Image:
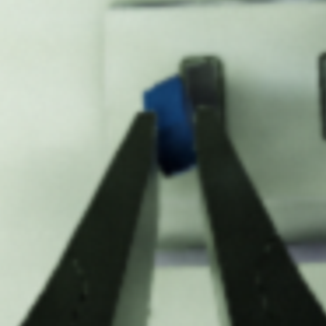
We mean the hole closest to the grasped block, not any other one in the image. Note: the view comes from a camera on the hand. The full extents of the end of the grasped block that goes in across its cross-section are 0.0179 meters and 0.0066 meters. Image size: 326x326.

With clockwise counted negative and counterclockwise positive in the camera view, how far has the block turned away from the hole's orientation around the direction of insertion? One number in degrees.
+21°
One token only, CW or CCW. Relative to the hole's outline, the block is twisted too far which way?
CCW
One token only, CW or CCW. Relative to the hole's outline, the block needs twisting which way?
CW
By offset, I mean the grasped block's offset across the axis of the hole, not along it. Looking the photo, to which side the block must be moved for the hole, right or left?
Right
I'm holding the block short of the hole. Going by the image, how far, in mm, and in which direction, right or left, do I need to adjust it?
5.5 mm, right
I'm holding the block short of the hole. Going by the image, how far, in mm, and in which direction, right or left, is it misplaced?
5.5 mm, left
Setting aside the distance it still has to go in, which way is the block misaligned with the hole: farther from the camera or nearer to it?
Farther
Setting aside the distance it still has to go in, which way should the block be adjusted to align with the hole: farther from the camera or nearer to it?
Nearer
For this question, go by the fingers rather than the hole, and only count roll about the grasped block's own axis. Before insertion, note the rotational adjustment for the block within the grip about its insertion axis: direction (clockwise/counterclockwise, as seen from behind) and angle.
Clockwise, 20°
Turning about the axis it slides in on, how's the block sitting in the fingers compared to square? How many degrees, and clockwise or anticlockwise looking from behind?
20 degrees anticlockwise
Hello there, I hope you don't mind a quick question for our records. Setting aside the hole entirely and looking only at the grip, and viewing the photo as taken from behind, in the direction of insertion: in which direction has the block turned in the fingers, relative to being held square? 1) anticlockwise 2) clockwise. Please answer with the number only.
1
